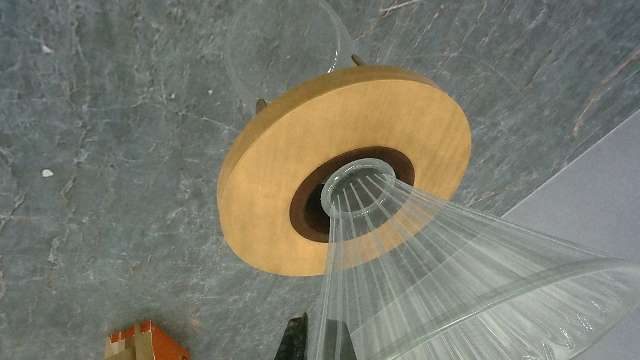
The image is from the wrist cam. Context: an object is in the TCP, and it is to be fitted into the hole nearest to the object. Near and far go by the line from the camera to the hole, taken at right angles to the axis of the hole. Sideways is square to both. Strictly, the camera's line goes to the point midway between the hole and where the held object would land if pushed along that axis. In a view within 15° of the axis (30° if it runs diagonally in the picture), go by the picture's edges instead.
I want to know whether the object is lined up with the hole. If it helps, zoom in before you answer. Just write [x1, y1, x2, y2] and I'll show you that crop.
[220, 0, 580, 360]
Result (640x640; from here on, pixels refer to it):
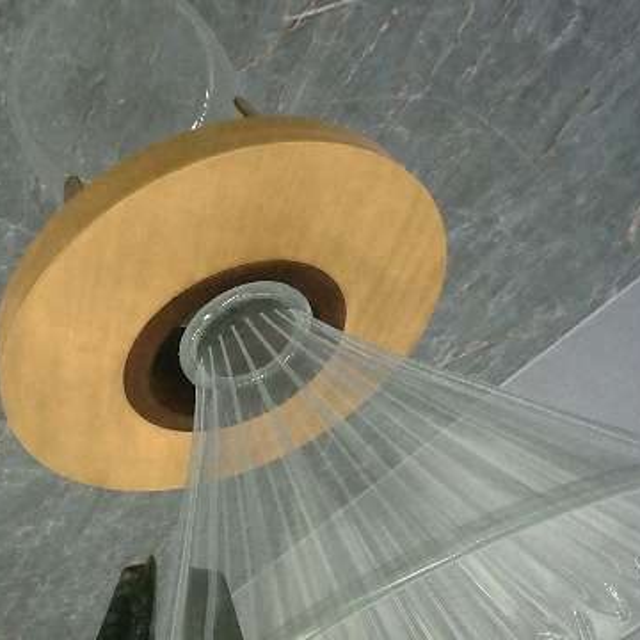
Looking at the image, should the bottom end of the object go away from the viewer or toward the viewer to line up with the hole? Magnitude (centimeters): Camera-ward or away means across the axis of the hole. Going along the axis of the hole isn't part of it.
Away, 1.24 cm
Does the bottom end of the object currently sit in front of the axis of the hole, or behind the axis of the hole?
In front
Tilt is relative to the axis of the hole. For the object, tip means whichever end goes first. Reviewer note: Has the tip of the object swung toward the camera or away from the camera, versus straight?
The tip has swung 3.4° away from the camera.
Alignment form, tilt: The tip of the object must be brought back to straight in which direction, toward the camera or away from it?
The tip must be brought back 3.4° toward the camera.
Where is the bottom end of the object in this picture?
(244, 336)
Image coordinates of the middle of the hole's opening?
(238, 356)
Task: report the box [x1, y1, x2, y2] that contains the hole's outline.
[153, 286, 320, 415]
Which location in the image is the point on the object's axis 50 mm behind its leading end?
(350, 513)
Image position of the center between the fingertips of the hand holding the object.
(172, 638)
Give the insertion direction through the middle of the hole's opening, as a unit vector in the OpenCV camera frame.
[-0.31, -0.67, 0.68]
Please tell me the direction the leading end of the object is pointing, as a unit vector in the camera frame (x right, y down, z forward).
[-0.30, -0.62, 0.72]
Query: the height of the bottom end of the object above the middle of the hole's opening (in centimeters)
0.50 cm
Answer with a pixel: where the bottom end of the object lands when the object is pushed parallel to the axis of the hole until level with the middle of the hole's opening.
(236, 322)
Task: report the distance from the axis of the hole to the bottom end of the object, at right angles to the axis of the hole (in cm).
1.29 cm
